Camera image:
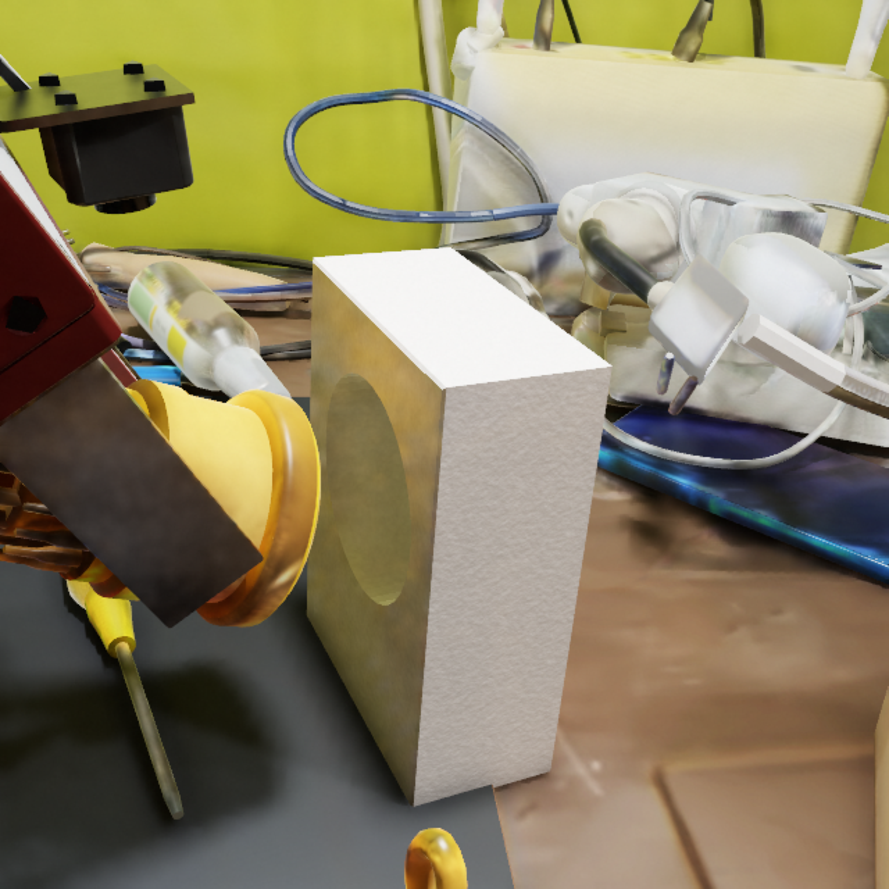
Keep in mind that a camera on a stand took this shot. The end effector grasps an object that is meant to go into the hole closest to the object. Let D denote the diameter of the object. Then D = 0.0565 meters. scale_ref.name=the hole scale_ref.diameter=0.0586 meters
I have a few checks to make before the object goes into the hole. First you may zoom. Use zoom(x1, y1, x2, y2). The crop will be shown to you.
zoom(50, 310, 430, 690)
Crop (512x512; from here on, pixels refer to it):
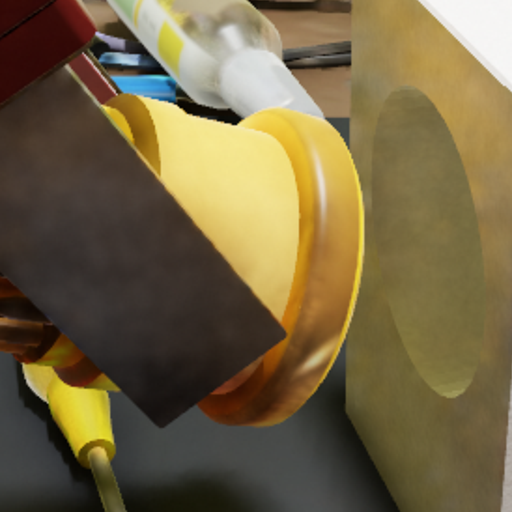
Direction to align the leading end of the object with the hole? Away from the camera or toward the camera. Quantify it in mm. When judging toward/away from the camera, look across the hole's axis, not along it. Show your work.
Leading end at [288, 270], hole at [423, 241]
Gap along the axis ≈ 26.2 mm
Pushed straight in, it lands at [424, 247]
Its miss has a component of 0.2 px toward the camera
Scale that way ≈ 1.76 px/mm
Offset = 0.2 / 1.76 = 0.1 mm
Final answer: Away, 0.1 mm
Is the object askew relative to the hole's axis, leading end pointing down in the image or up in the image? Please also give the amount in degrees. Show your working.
Leading end at [288, 270]
10 mm back along its center line: [237, 261]
If it were straight, that would be at [233, 279]
The difference has a component of 16.5 px up in the image
At about 5.66 px/mm, that's 16.5 / 5.66 = 2.9 mm
Its back end leans asin(2.9 / 10) = 17° that way, so its leading end points down in the image
Final answer: Down, 17°
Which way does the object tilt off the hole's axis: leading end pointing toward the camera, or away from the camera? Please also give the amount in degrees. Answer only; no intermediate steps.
Away, 15°
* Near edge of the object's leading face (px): [366, 270]
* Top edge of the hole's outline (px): [398, 86]
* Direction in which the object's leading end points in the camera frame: [0.79, 0.18, 0.58]
